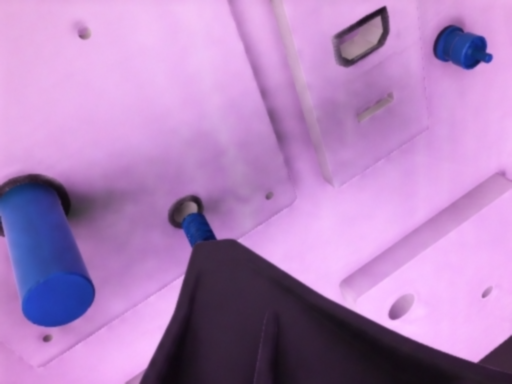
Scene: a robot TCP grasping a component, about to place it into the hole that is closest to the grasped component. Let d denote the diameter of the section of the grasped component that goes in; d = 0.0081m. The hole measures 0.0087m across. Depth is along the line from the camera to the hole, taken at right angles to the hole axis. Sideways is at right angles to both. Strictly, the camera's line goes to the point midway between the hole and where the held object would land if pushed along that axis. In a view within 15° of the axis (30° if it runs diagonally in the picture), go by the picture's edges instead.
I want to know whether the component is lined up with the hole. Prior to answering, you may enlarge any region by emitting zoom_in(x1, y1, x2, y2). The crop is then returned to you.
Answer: zoom_in(140, 150, 240, 250)
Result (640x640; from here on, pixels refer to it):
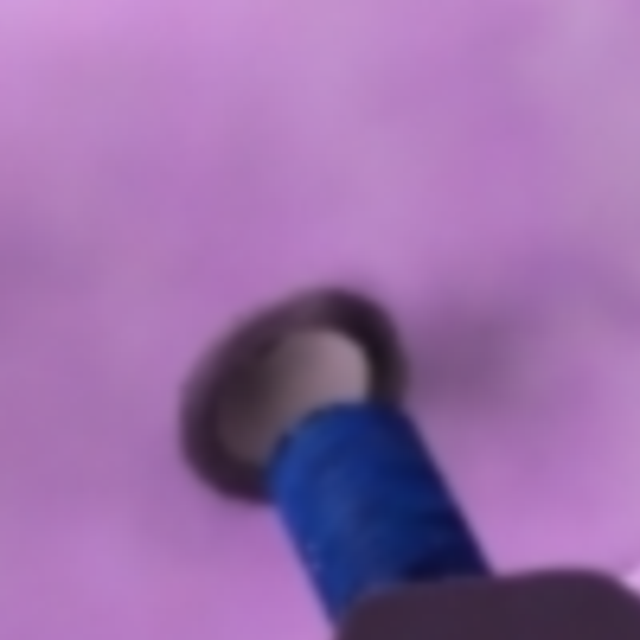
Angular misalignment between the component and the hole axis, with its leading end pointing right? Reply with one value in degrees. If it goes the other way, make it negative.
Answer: 6
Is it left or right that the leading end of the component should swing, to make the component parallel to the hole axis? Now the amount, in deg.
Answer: left, 6°
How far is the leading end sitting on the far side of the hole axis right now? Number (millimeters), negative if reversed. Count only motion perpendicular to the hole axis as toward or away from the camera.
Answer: -2.2
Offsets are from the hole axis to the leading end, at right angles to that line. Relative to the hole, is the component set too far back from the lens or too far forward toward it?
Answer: Too far forward toward the lens, 2.2 mm.
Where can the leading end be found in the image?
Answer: (342, 460)
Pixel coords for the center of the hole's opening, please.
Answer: (295, 402)
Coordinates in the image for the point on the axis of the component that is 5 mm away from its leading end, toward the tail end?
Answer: (372, 518)
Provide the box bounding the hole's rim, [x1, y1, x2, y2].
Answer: [216, 330, 372, 472]
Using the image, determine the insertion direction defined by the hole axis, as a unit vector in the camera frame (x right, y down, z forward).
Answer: [-0.48, -0.49, 0.73]
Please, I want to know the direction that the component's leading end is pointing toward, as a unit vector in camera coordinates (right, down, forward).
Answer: [-0.38, -0.53, 0.75]
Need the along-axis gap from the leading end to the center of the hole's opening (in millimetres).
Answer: 8.5 mm
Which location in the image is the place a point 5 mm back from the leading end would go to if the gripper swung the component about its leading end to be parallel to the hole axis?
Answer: (382, 513)
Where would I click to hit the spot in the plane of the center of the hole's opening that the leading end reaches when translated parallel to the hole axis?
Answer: (279, 374)
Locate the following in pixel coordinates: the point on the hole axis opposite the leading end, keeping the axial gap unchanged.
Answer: (358, 488)
